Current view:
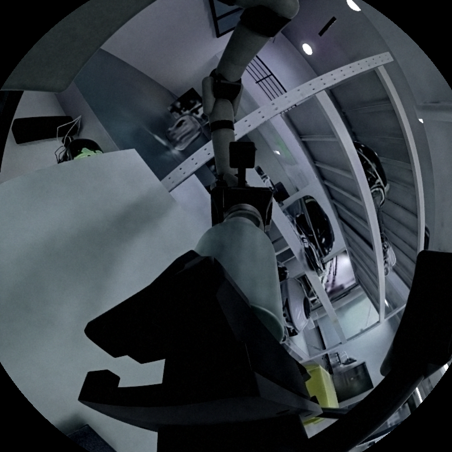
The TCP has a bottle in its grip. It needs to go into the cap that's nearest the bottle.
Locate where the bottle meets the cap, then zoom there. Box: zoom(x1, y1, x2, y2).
zoom(180, 170, 280, 270)
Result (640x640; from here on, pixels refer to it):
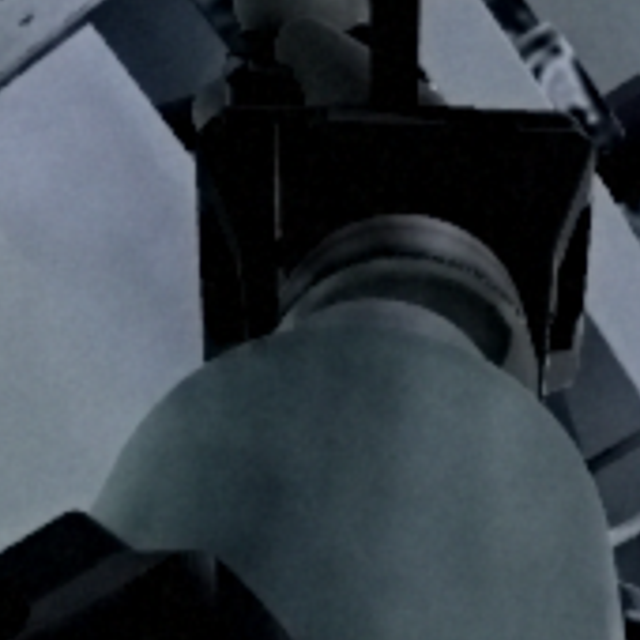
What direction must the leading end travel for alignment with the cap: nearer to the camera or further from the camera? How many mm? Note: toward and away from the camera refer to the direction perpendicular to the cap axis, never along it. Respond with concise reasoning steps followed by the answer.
Leading end at (377, 410), cap at (401, 388)
Gap along the axis ≈ 13.8 mm
Pushed straight in, it lands at (378, 376)
Its miss has a component of 11.8 px nearer to the camera
Scale that way ≈ 4.9 px/mm
Offset = 11.8 / 4.9 = 2.4 mm
Final answer: Further, 2.4 mm
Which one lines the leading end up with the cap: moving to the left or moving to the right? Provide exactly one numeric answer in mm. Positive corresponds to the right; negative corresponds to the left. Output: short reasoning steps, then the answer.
Leading end at (377, 410), cap at (401, 388)
Gap along the axis ≈ 13.8 mm
Pushed straight in, it lands at (378, 376)
Its miss has a component of 23.1 px to the left
Scale that way ≈ 5.41 px/mm
Offset = 23.1 / 5.41 = 4.3 mm
Final answer: 4.3
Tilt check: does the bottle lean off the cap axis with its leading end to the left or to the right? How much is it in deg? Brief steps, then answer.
Leading end at (377, 410)
50 mm back along its center line: (349, 583)
If it were straight, that would be at (373, 573)
The difference has a component of 24.8 px to the left
At about 7.33 px/mm, that's 24.8 / 7.33 = 3.4 mm
Its back end leans asin(3.4 / 50) = 4° that way, so its leading end points to the right
Final answer: Right, 4 deg
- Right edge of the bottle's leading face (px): (498, 413)
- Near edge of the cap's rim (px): (401, 267)
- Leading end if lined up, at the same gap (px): (402, 422)
